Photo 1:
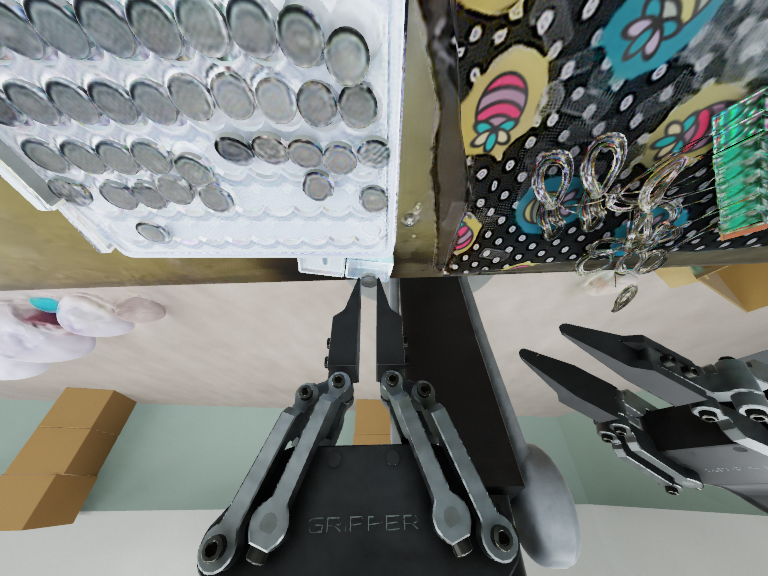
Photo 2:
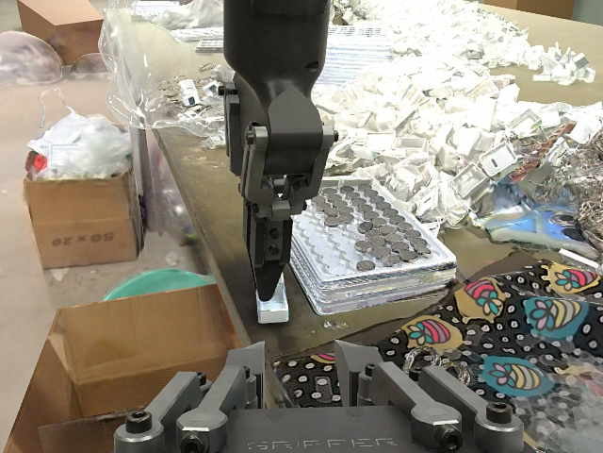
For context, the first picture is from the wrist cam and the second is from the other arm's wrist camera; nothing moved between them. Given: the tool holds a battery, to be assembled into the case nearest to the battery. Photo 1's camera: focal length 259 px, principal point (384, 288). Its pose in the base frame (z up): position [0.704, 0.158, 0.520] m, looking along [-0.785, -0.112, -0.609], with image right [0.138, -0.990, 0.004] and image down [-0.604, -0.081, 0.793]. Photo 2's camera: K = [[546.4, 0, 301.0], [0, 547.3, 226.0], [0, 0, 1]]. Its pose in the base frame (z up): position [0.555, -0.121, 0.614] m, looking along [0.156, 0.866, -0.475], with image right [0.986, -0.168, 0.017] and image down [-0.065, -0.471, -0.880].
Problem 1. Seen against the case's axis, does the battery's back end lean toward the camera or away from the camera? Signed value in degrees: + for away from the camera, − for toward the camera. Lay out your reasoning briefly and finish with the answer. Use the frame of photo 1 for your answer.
Leading end at (368, 278)
10 mm back along its center line: (368, 290)
If it were straight, that would be at (368, 291)
The difference has a component of 0.6 px toward the camera
At about 1.03 px/mm, that's 0.6 / 1.03 = 0.6 mm
Its back end leans asin(0.6 / 10) = 3° that way, so its leading end points away from the camera
Final answer: -3

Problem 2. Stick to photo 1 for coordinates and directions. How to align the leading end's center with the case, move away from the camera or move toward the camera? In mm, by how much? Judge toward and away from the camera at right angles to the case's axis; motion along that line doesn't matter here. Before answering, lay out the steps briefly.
Photo 1: leading end at (368, 278), case at (368, 270)
Photo 2: leading end at (265, 294), case at (271, 297)
Let g be the gap along the axis, d the offset away from photo 1's camera, and s the offset to the right in photo 1
s ≈ 0.3 mm
In photo 1 it looks 4.6 mm out along the axis: 0.75 g + 0.66 d = 4.6
In photo 2 it looks -3.8 mm across the axis (right is positive): -0.98 d + 0.18 s = -3.8
Solving: g = 2.7 mm, d = 3.9 mm
Final answer: toward, 3.9 mm
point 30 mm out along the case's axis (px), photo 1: (366, 313)
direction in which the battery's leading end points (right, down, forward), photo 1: [-0.02, -0.76, 0.65]
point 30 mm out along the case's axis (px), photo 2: (271, 255)
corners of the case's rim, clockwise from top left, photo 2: (258, 286), (282, 285), (286, 308), (260, 310)
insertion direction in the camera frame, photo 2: [-0.02, 0.88, 0.47]
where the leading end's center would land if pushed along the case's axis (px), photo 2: (265, 298)
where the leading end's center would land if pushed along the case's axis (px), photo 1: (369, 274)

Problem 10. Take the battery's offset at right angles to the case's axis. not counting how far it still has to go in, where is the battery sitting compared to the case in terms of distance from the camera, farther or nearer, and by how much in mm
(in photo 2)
nearer, 1.0 mm

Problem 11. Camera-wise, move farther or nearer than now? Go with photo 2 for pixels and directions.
Farther
